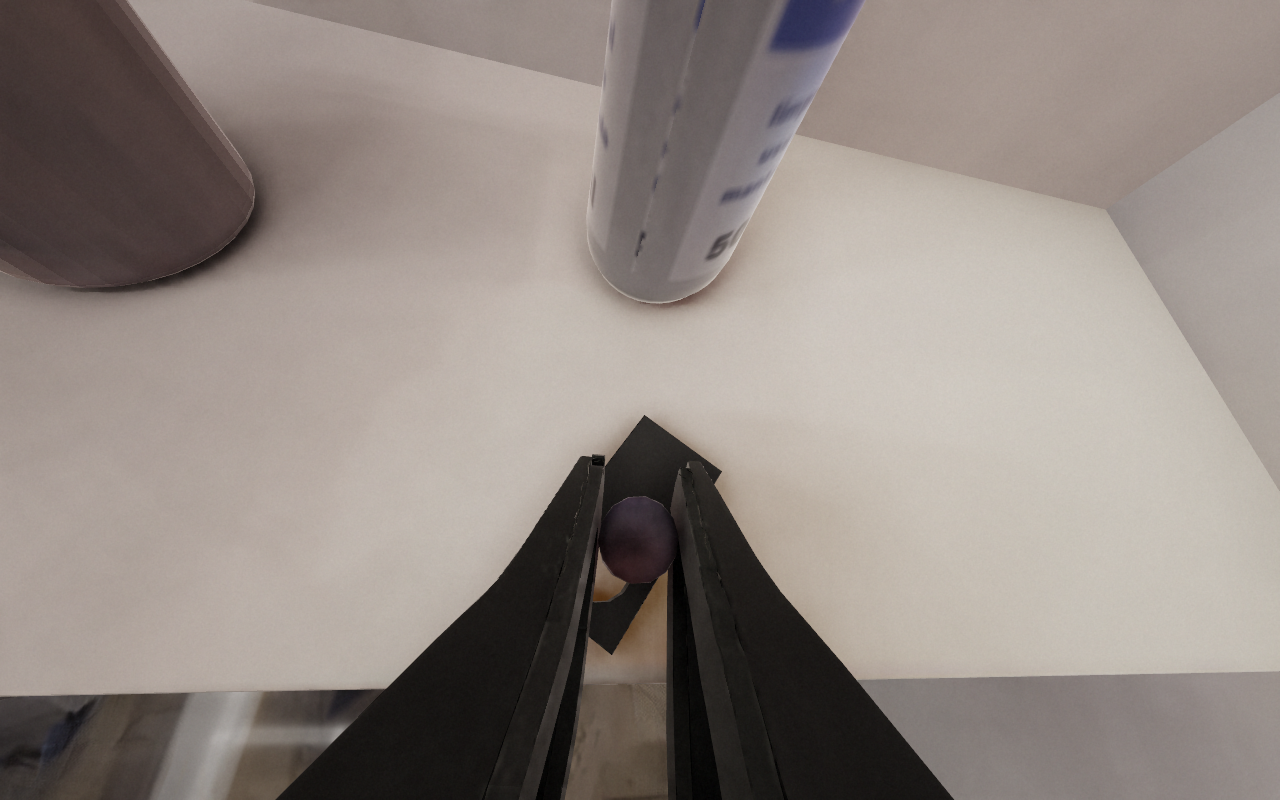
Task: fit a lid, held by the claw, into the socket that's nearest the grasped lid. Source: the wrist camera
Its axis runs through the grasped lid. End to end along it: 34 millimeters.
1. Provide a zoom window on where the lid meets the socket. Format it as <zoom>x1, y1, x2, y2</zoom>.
<zoom>540, 460, 710, 630</zoom>
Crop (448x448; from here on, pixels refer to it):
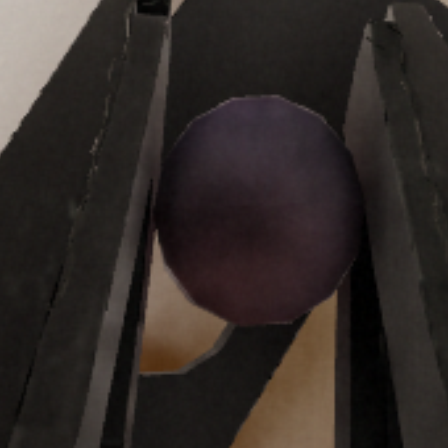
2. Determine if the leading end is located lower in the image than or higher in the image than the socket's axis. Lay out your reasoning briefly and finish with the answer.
Leading end at [240, 225], socket at [162, 273]
Gap along the axis ≈ 7.4 mm
Pushed straight in, it lands at [227, 231]
Its miss has a component of 43.1 px toward the top of the picture
Scale that way ≈ 10.68 px/mm
Offset = 43.1 / 10.68 = 4.0 mm
=> higher
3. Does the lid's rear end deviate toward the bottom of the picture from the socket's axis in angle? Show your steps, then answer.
Leading end at [240, 225]
30 mm back along its center line: [258, 208]
If it were straight, that would be at [317, 190]
The difference has a component of 18.0 px toward the bottom of the picture
At about 15.04 px/mm, that's 18.0 / 15.04 = 1.2 mm
Its rear end leans asin(1.2 / 30) = 2° that way, so its leading end points toward the top of the picture
=> yes
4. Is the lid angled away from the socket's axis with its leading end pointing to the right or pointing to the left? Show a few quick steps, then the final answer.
Leading end at [240, 225]
30 mm back along its center line: [258, 208]
If it were straight, that would be at [317, 190]
The difference has a component of 58.3 px to the left
At about 14.0 px/mm, that's 58.3 / 14.0 = 4.2 mm
Its rear end leans asin(4.2 / 30) = 8° that way, so its leading end points to the right
=> right
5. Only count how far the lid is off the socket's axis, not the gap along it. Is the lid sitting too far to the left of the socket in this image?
No
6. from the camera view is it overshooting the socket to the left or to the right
to the right
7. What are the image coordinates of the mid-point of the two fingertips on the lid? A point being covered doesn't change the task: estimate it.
[261, 51]
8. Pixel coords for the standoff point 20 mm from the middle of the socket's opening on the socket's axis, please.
[190, 263]
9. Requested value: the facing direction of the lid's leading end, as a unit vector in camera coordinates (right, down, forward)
[-0.06, 0.37, 0.93]
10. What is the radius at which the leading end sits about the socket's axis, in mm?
7.6
